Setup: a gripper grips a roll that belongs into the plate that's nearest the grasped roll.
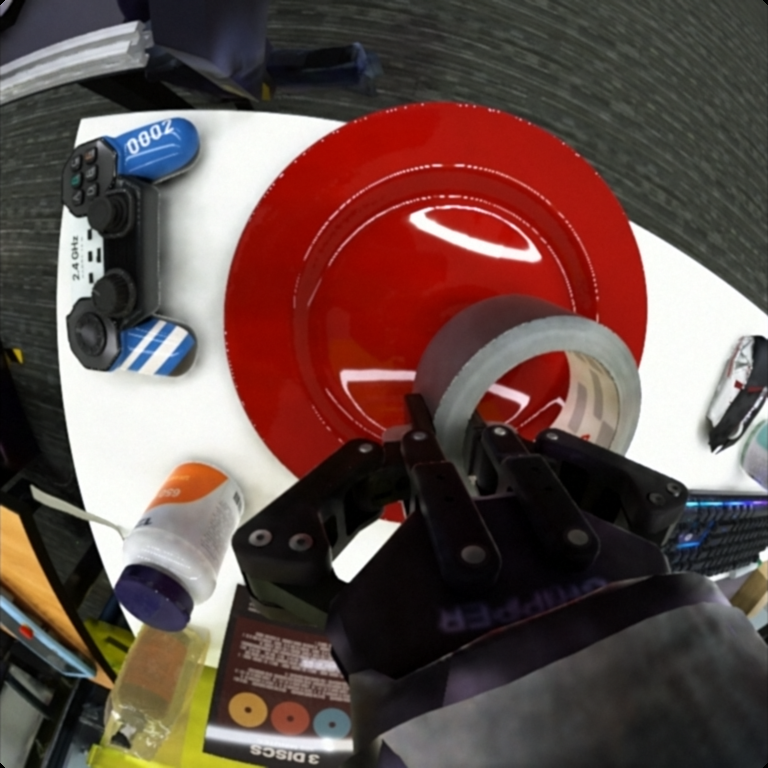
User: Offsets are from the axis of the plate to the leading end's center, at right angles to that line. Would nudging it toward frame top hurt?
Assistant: No
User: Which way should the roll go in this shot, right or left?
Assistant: It should go left.
